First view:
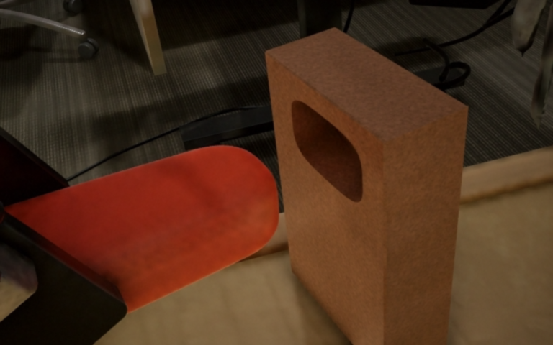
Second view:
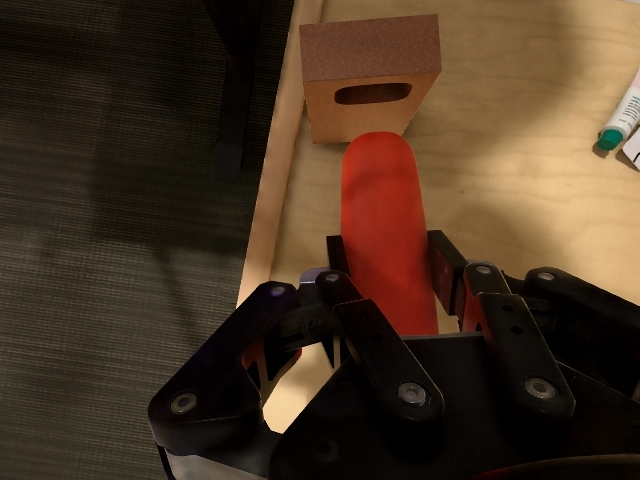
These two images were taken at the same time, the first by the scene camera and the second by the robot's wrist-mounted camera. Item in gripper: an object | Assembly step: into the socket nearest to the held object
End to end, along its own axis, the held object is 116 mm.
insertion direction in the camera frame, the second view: [-0.06, -1.00, 0.03]
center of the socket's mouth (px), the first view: (324, 149)

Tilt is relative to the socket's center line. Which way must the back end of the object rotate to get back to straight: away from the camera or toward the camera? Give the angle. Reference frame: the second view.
Away from the camera, 2.9°
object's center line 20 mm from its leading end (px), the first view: (199, 208)
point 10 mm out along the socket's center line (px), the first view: (293, 162)
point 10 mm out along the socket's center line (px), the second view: (373, 115)
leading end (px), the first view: (268, 183)

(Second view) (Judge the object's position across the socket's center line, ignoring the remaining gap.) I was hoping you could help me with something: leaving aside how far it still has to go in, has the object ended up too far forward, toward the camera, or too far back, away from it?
back

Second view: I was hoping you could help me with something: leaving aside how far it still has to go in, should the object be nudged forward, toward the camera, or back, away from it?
forward
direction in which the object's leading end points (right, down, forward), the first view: [0.88, -0.32, 0.36]
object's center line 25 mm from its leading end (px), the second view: (379, 187)
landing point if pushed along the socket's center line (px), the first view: (326, 158)
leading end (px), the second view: (375, 135)

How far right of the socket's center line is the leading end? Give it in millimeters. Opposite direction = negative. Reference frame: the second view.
0
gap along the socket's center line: 18 mm
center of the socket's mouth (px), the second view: (372, 94)
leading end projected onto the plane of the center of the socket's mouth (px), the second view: (372, 96)
